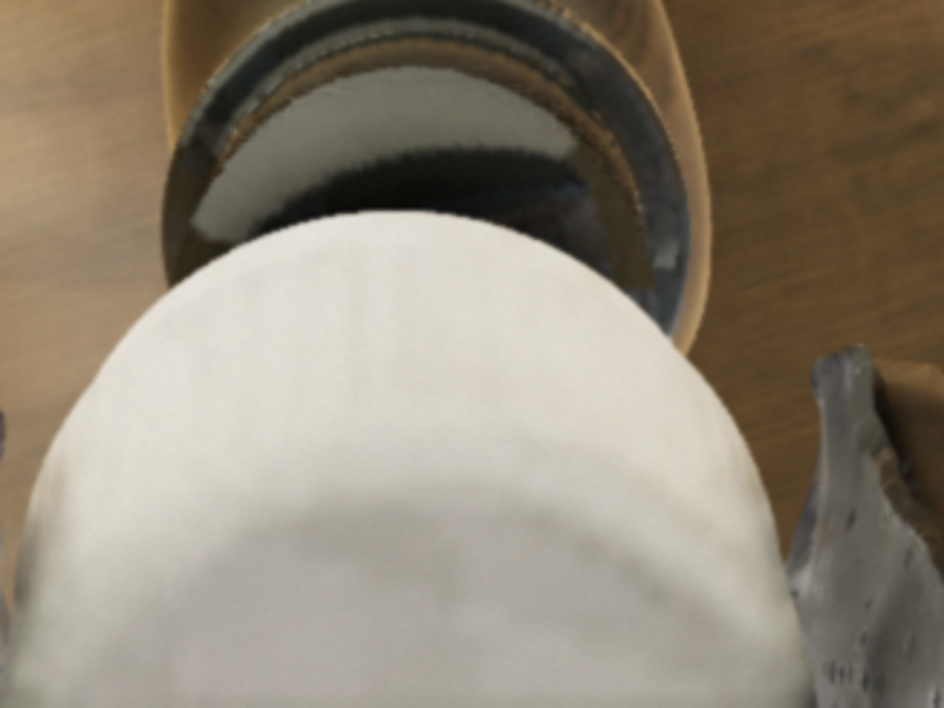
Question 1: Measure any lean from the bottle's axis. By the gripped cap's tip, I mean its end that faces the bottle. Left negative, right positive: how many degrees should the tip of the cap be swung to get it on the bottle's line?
5°

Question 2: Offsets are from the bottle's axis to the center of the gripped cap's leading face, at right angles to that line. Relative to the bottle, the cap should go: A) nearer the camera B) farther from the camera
A

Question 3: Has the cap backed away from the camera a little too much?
Yes

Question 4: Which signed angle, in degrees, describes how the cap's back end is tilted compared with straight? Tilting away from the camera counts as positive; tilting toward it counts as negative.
+4°

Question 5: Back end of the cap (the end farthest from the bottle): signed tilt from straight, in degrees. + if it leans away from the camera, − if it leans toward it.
4°
